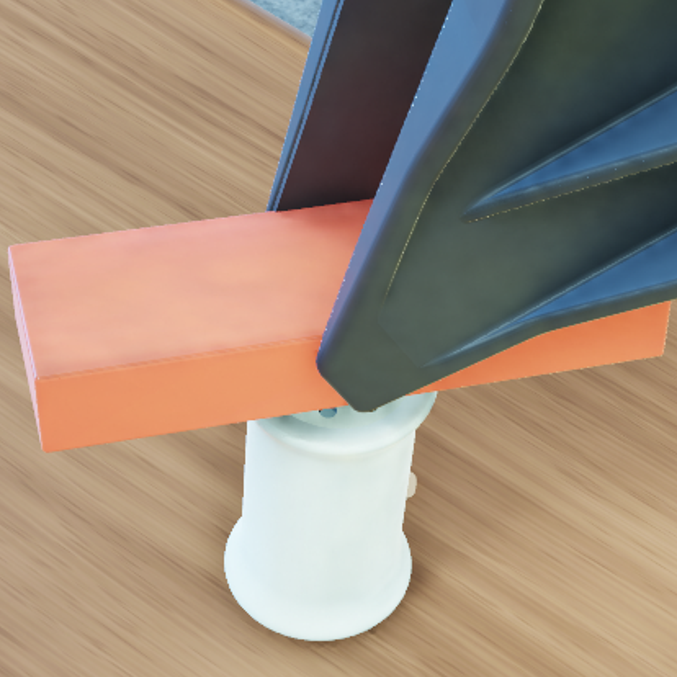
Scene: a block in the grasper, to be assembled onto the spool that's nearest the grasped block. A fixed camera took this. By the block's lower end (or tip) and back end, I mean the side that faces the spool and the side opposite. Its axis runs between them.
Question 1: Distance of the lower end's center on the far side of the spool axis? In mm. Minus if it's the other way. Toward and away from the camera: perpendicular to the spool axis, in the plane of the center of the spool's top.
0
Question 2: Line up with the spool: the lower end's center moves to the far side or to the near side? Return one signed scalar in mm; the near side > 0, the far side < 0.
0
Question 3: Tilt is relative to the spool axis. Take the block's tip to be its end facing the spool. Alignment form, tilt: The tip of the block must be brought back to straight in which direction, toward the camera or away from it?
The tip must be brought back 8° away from the camera.
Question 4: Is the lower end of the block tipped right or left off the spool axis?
Right
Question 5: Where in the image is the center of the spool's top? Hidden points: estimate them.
[337, 367]
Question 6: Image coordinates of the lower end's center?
[343, 338]
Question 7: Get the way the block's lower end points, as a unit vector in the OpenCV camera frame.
[-0.09, 0.75, 0.66]
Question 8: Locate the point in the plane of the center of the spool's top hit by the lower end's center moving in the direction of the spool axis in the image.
[340, 369]
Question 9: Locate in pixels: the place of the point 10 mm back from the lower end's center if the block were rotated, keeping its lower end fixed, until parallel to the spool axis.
[347, 290]
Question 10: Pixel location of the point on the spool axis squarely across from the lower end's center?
[340, 336]
